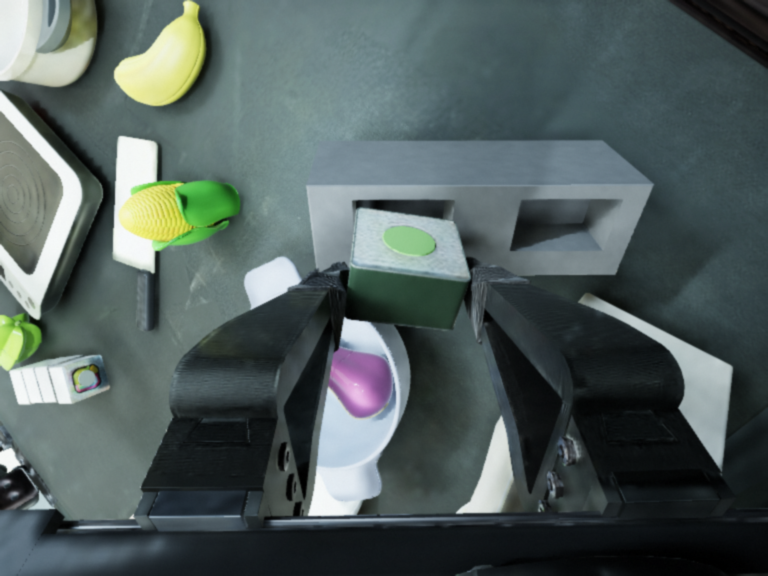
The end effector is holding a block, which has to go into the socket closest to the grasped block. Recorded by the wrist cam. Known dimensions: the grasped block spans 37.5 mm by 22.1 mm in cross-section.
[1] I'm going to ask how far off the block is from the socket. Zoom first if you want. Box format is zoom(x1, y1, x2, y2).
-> zoom(310, 130, 520, 340)
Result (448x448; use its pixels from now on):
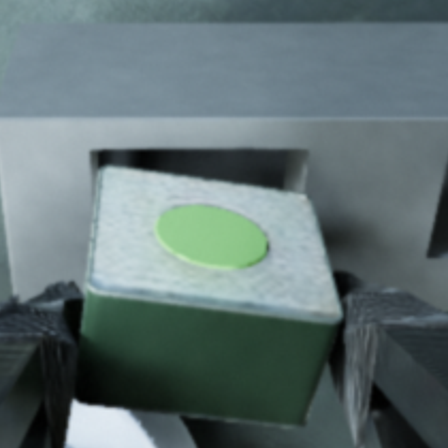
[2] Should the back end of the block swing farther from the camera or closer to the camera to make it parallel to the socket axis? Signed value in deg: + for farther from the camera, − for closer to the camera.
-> +1
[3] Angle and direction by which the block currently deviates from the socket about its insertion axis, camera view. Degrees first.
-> 9° clockwise
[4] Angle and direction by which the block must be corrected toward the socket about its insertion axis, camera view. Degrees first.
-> 9° counterclockwise
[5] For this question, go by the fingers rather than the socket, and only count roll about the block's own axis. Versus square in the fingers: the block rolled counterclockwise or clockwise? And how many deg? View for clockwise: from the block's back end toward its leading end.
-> Clockwise, 9 degrees
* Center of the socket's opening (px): (197, 206)
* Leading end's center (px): (195, 230)
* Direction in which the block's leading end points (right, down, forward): [0.00, -0.61, 0.79]
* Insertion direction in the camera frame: [-0.01, -0.62, 0.78]
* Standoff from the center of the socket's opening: 8.0 mm
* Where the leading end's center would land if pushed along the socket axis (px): (193, 208)
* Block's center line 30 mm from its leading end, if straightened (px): (203, 333)
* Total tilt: 1 degree
